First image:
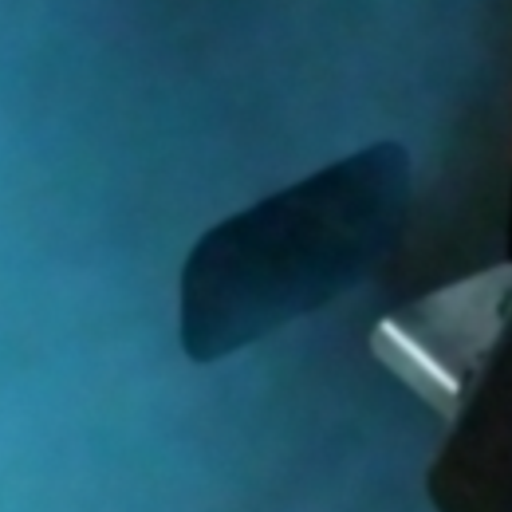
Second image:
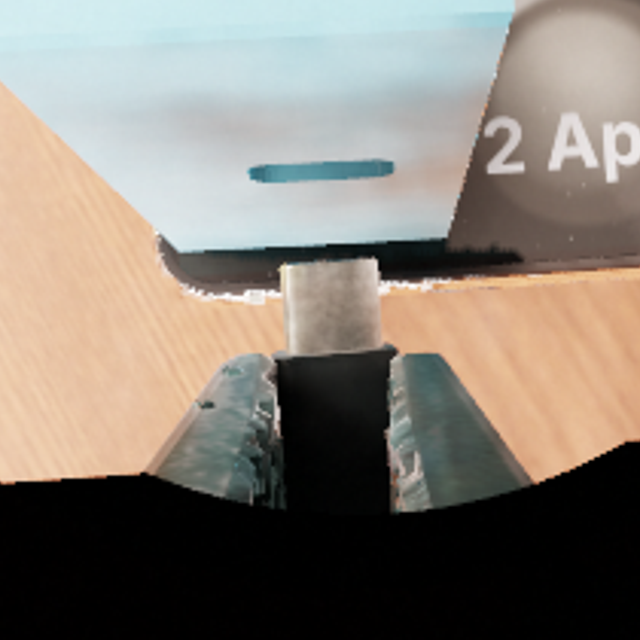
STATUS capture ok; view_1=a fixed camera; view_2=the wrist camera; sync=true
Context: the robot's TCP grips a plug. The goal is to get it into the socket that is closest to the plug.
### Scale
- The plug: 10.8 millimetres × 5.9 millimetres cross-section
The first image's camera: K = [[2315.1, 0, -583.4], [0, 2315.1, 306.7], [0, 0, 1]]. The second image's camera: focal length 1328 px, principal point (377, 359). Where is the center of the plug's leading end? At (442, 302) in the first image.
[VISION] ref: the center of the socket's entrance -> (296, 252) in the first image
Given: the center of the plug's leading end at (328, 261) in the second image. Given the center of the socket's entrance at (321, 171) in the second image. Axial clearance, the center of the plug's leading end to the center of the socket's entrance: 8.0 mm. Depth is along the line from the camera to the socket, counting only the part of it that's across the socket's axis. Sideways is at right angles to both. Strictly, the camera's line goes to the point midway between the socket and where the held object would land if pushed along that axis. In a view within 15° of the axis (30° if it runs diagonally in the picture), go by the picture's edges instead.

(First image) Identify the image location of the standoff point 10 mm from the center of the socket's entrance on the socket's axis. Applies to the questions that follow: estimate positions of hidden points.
(471, 367)

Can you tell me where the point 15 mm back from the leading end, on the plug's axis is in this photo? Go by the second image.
(340, 437)

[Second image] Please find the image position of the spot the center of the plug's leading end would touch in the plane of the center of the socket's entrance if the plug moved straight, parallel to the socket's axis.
(324, 166)

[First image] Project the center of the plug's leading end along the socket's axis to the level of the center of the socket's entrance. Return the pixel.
(302, 213)

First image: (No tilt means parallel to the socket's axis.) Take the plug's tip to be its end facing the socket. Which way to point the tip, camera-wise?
Away from the camera.

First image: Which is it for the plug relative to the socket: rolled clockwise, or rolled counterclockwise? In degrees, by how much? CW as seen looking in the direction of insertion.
10° clockwise

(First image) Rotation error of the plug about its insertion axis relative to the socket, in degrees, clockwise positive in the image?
+10

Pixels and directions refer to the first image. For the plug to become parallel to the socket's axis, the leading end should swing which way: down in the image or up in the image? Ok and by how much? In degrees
7° down

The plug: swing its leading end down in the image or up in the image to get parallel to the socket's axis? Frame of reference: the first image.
Down

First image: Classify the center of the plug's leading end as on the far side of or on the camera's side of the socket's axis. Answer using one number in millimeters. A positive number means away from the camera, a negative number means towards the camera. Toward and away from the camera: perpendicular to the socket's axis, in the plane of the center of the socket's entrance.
-1.3

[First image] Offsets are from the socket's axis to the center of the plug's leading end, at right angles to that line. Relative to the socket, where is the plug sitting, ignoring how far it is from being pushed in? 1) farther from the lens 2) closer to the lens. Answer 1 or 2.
2

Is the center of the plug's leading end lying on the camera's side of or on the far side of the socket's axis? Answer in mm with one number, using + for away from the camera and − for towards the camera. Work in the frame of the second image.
-2.0

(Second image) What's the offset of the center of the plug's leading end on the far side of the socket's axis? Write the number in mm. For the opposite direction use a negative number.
-2.0
